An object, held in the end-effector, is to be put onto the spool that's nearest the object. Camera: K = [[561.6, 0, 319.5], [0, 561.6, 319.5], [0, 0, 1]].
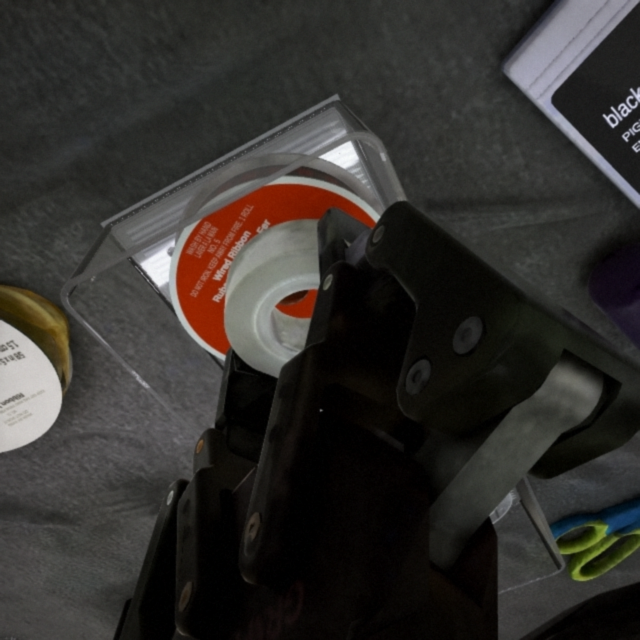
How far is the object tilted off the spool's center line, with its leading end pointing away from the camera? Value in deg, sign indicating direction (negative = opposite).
-2

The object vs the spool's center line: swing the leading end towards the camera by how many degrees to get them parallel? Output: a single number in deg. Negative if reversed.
-2

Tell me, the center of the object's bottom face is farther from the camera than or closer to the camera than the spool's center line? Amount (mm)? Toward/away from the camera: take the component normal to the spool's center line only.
Closer, 28.1 mm

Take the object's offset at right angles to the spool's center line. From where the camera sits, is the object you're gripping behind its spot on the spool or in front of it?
In front

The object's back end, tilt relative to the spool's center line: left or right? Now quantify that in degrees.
Left, 1 degree
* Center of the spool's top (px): (287, 286)
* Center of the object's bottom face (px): (311, 288)
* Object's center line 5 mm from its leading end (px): (312, 297)
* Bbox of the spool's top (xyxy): [168, 178, 400, 372]
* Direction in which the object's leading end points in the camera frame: [-0.10, -0.63, 0.77]

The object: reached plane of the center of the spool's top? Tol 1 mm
No
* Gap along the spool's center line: 45.7 mm
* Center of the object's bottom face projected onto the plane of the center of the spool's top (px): (299, 226)
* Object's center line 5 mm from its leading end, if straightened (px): (313, 297)
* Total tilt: 3 degrees
